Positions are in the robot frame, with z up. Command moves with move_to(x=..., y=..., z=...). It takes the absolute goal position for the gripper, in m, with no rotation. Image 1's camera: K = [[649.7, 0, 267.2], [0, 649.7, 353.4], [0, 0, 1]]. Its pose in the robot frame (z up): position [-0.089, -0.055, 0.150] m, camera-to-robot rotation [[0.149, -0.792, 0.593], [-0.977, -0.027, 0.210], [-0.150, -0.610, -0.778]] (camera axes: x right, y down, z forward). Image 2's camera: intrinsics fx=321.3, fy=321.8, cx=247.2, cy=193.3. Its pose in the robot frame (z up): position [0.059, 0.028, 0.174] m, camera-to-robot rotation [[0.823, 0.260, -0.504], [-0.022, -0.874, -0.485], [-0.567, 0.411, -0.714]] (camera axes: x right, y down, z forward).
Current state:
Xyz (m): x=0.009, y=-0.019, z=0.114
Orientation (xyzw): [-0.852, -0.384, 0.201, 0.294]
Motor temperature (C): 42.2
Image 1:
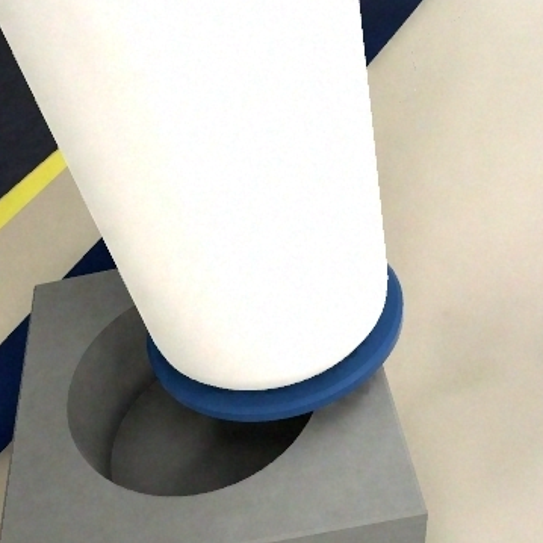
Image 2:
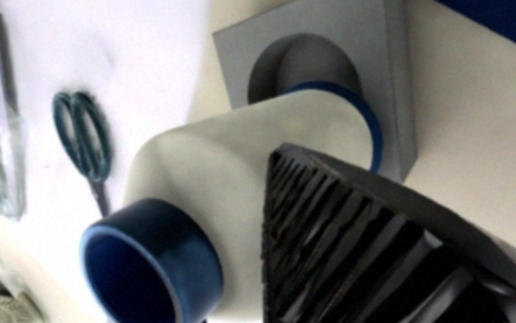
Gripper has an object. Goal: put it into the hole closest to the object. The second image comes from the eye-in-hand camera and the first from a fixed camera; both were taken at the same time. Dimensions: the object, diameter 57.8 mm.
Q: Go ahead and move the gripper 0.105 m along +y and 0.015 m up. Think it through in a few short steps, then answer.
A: Now at x=0.009, y=-0.019, z=0.114
Move by x=0.000, y=0.105, z=0.015
x: 0.009 + 0.000 = 0.009
y: -0.019 + 0.105 = 0.086
z: 0.114 + 0.015 = 0.129
=> move_to(x=0.009, y=0.086, z=0.129)
